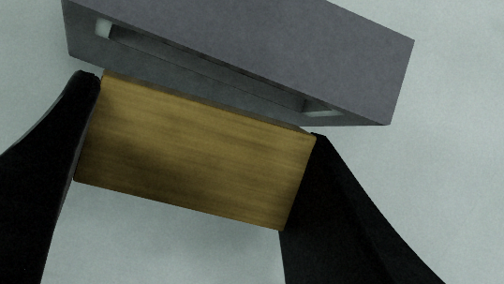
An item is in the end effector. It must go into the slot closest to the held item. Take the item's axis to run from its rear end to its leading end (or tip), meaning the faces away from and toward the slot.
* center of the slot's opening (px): x=218, y=73
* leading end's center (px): x=210, y=102
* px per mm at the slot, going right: 3.7
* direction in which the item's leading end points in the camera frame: [0.30, -0.94, -0.15]
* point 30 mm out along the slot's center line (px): x=182, y=179
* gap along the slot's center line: 8.5 mm
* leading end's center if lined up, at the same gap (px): x=208, y=102
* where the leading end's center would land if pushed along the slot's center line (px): x=220, y=72
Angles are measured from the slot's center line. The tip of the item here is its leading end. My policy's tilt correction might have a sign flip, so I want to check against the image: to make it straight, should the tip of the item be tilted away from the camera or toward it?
The tip should be tilted away from the camera.
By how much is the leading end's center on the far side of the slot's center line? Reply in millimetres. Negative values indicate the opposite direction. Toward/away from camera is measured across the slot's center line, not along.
-1.9
